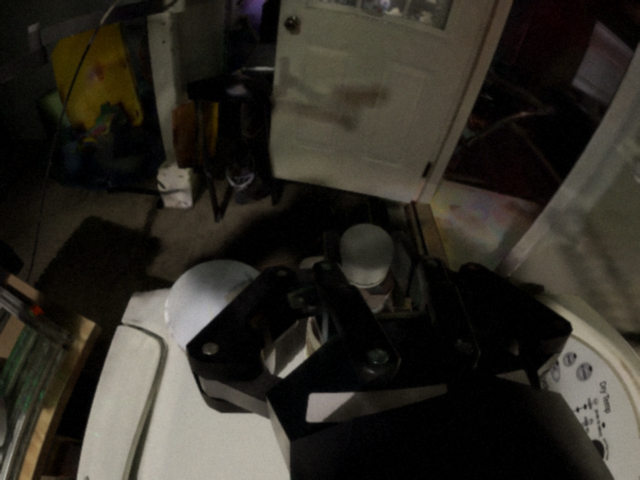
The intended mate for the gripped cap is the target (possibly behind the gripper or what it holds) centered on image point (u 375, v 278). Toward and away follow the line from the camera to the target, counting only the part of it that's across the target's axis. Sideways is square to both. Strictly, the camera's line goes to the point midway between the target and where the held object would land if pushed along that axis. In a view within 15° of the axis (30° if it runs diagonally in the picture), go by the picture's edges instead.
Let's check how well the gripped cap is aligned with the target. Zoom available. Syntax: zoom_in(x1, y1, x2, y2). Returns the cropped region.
zoom_in(290, 200, 430, 340)
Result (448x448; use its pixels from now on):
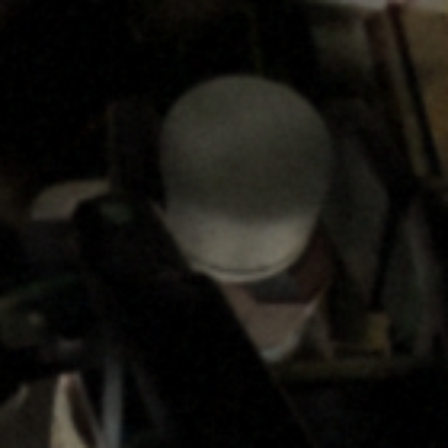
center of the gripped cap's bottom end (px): [232, 204]
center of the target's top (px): [274, 250]
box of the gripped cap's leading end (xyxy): [148, 133, 314, 281]
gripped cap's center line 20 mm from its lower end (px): [251, 146]
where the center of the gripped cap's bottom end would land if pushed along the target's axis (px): [219, 235]
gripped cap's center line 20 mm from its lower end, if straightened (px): [260, 134]
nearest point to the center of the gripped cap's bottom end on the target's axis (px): [289, 220]
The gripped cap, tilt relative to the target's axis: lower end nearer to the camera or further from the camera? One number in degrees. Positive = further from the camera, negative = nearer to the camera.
9
